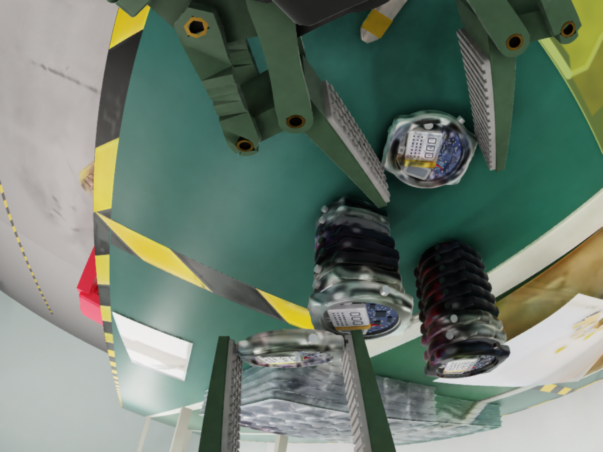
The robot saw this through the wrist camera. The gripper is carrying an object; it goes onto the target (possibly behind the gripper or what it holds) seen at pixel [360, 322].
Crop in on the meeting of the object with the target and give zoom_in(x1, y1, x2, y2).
zoom_in(160, 122, 490, 452)
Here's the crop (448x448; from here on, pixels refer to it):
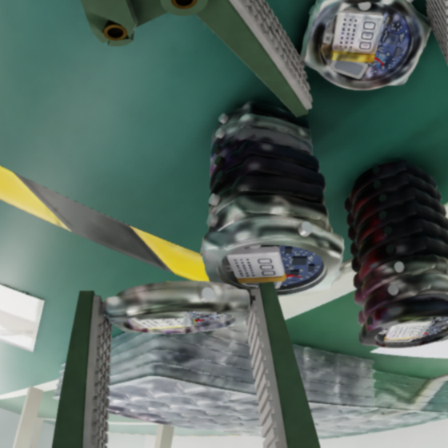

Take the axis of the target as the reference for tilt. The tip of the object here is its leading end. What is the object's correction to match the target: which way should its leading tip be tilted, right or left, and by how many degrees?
Right, 10.5 degrees

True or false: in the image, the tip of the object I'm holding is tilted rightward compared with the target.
False

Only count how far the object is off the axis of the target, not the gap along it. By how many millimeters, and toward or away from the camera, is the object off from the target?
6.1 mm away from the camera.

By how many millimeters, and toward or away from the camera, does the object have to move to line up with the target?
6.1 mm toward the camera.

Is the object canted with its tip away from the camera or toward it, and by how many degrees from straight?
Tip toward the camera, 8.8°

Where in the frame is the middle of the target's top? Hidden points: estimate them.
[271, 272]

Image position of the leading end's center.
[178, 297]

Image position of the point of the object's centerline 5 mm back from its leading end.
[179, 311]

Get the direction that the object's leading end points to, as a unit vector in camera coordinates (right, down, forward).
[-0.06, -0.81, 0.58]

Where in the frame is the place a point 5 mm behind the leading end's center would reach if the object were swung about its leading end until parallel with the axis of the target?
[176, 310]

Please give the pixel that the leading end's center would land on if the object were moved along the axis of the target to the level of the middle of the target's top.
[182, 272]

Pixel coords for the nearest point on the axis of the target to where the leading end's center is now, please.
[270, 298]
